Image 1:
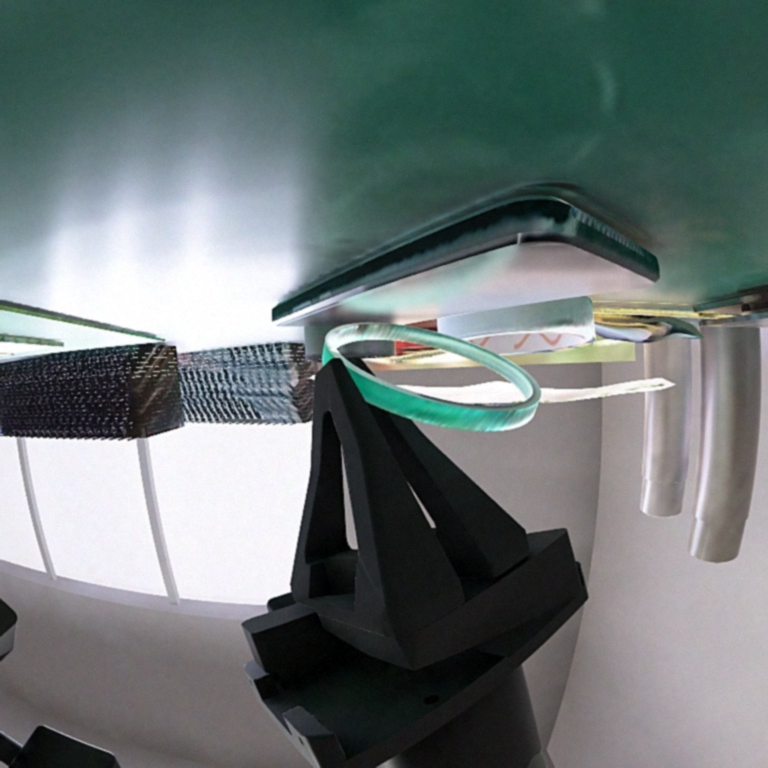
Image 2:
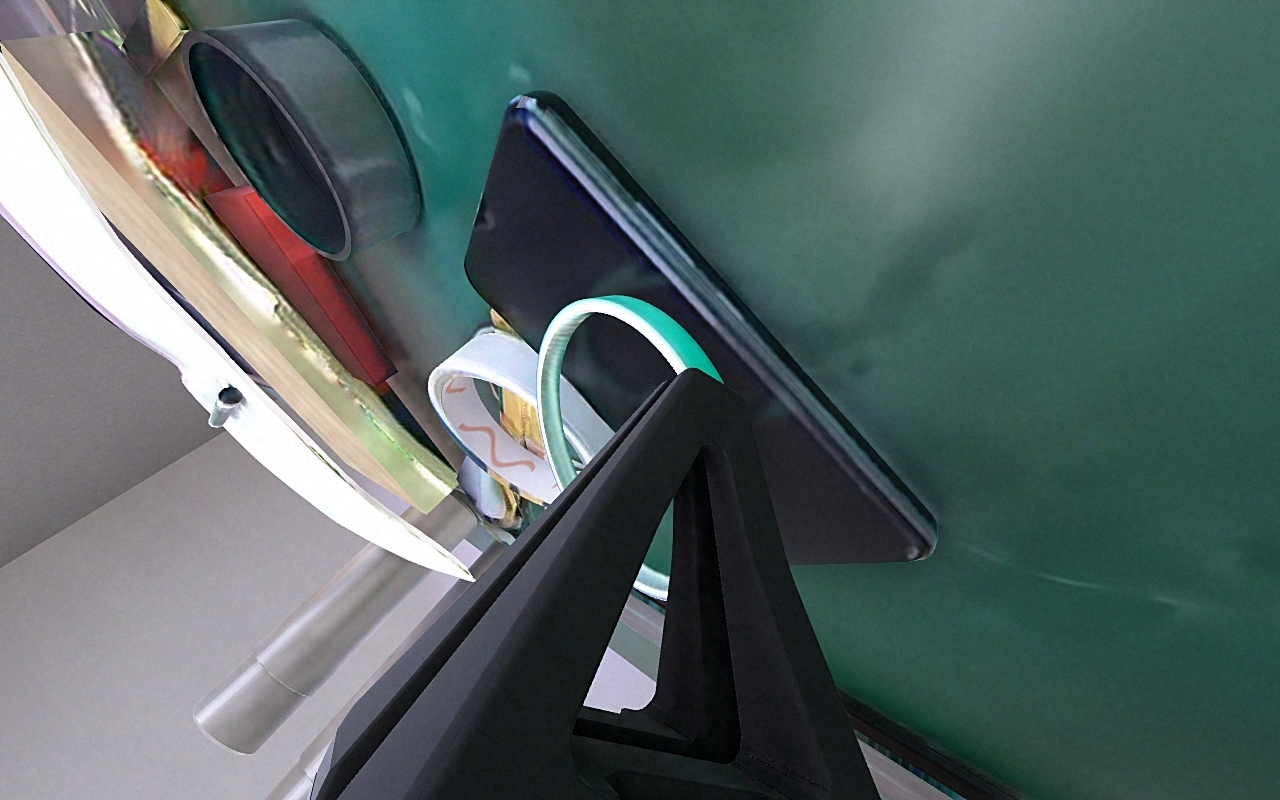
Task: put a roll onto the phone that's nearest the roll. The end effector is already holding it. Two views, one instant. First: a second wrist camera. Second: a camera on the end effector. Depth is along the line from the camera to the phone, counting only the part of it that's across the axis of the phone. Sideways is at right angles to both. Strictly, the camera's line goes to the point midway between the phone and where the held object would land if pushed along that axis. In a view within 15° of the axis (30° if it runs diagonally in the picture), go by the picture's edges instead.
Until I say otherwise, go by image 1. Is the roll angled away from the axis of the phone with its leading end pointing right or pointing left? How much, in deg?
Right, 17°

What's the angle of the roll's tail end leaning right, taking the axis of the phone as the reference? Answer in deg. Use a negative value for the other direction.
-17

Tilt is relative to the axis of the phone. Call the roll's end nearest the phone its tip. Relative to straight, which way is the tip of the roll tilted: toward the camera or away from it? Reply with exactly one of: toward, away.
toward

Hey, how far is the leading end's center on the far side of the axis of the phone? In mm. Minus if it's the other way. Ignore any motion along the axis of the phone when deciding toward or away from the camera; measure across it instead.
-1

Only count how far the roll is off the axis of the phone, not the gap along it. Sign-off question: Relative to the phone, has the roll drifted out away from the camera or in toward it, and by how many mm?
In toward the camera, 1 mm
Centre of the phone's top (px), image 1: [428, 304]
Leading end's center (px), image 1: [435, 357]
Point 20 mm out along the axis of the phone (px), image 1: [431, 357]
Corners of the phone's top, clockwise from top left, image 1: [268, 327], [548, 232], [666, 286], [392, 327]
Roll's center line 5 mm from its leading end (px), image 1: [432, 369]
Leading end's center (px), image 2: [630, 446]
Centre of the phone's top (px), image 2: [664, 397]
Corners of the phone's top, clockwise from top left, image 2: [509, 77], [949, 563], [748, 569], [457, 275]
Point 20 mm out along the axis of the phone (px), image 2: [628, 441]
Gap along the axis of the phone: 20 mm
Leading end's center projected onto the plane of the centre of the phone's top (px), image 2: [666, 401]
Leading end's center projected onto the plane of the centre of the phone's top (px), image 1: [432, 304]

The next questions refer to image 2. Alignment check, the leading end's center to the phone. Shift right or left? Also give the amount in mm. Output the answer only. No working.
Left, 1 mm

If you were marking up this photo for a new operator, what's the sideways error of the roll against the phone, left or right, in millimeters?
Right, 1 mm
